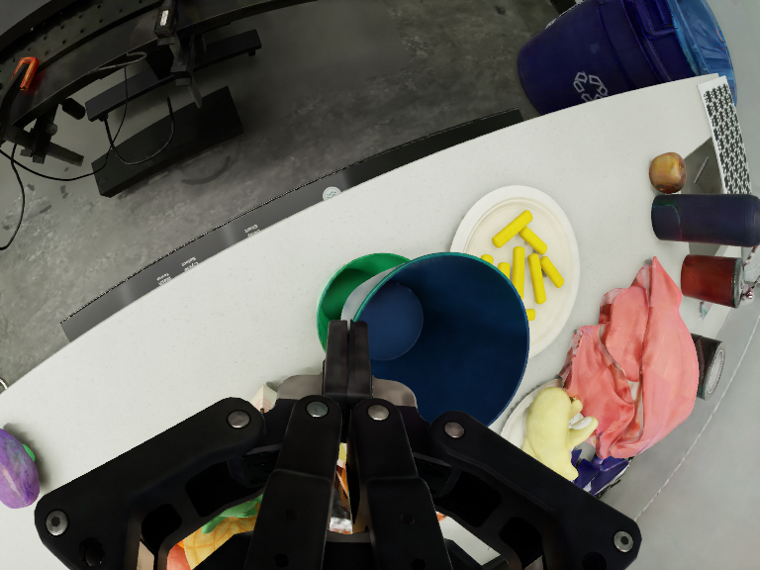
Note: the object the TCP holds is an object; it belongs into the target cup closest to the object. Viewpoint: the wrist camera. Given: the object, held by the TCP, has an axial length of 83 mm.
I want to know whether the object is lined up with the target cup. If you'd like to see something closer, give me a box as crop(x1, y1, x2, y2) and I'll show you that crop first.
crop(310, 190, 540, 420)
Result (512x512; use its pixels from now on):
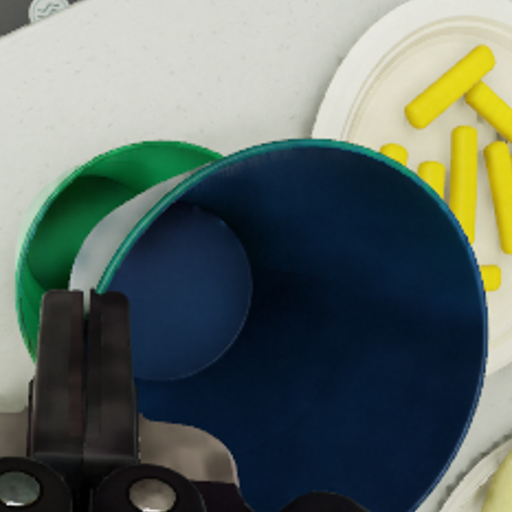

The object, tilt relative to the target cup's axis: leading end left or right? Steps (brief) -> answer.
Leading end at (164, 290)
50 mm back along its center line: (235, 333)
If it were straight, that would be at (244, 342)
The difference has a component of 9.5 px left
At about 4.45 px/mm, that's 9.5 / 4.45 = 2.1 mm
Its tail end leans asin(2.1 / 50) = 2° that way, so its leading end points right
Answer: Right

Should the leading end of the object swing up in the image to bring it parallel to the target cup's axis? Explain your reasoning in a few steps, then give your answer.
Leading end at (164, 290)
50 mm back along its center line: (235, 333)
If it were straight, that would be at (244, 342)
The difference has a component of 10.0 px up in the image
At about 4.68 px/mm, that's 10.0 / 4.68 = 2.1 mm
Its tail end leans asin(2.1 / 50) = 2° that way, so its leading end points down in the image
Answer: Yes
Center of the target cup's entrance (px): (161, 288)
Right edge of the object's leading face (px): (254, 284)
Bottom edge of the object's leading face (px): (165, 384)
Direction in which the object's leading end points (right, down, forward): [-0.28, -0.08, 0.96]
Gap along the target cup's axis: 3.6 mm
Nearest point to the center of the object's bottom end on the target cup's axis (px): (165, 291)
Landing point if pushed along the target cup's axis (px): (160, 288)
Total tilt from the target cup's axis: 3°
